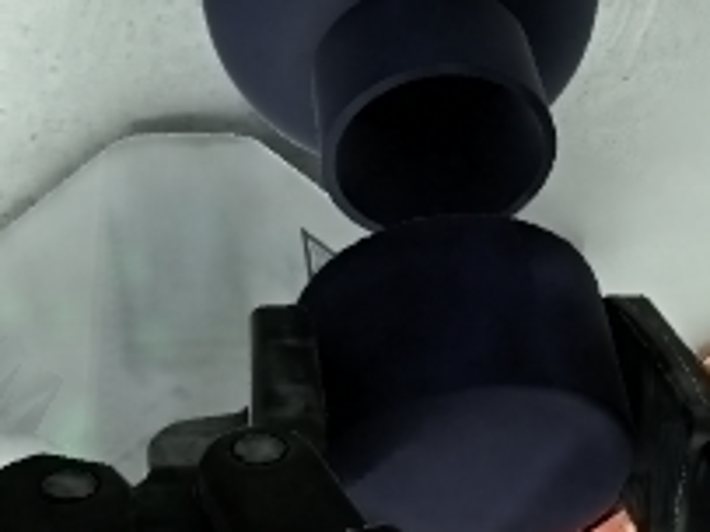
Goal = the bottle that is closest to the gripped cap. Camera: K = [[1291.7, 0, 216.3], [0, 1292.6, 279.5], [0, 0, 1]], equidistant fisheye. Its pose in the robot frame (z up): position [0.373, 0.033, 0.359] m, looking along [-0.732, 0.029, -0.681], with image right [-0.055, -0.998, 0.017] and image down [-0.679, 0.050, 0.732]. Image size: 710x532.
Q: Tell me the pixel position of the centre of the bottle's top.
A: [440, 158]

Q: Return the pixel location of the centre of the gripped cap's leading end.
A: [445, 318]

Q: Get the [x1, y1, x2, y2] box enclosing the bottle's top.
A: [321, 64, 556, 242]

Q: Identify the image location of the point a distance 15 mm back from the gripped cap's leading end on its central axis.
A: [460, 408]

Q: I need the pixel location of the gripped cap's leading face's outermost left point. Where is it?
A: [293, 345]

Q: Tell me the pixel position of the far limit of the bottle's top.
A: [455, 240]

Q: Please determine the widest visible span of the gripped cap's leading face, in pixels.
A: 311

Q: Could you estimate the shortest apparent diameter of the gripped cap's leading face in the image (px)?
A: 196

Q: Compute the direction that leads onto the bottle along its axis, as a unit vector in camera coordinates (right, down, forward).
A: [-0.02, -0.73, 0.68]

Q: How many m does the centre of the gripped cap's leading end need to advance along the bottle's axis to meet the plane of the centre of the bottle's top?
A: 0.0313 m

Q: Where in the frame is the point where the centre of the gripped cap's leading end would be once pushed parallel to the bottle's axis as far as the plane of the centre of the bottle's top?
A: [417, 163]

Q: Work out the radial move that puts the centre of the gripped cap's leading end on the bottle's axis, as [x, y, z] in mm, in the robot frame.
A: [0.8, -3.5, 0.0]

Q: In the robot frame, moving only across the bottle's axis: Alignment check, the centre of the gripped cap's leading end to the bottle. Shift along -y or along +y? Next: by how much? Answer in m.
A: 0.0035 m -y

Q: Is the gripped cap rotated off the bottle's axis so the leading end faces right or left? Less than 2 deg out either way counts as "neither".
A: neither

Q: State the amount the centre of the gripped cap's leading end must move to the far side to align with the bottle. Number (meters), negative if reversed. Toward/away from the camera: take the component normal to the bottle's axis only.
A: -0.0001

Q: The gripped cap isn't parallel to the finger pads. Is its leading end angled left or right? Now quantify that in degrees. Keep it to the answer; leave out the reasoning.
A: 0.1 deg right

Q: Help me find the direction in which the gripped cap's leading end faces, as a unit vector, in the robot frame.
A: [0.03, -0.01, -1.00]

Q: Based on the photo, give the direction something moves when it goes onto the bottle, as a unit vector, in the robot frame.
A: [0.00, 0.00, -1.00]
